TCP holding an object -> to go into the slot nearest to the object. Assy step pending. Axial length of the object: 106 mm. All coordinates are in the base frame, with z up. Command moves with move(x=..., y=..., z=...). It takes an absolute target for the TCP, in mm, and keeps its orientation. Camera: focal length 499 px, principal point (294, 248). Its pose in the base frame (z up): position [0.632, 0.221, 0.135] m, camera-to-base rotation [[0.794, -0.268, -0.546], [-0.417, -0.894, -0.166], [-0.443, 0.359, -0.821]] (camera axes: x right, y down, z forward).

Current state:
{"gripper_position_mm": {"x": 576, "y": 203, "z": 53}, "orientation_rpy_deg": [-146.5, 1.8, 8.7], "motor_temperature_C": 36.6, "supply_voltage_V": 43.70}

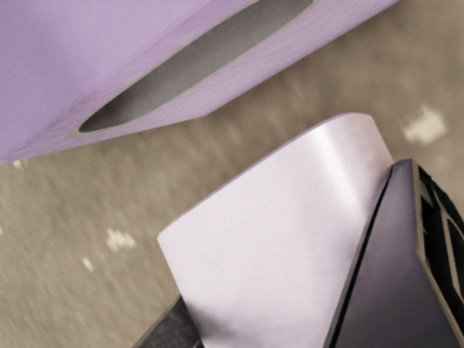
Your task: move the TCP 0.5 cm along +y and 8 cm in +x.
move(x=656, y=208, z=53)
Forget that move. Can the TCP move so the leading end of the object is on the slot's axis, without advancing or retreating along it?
move(x=574, y=203, z=54)
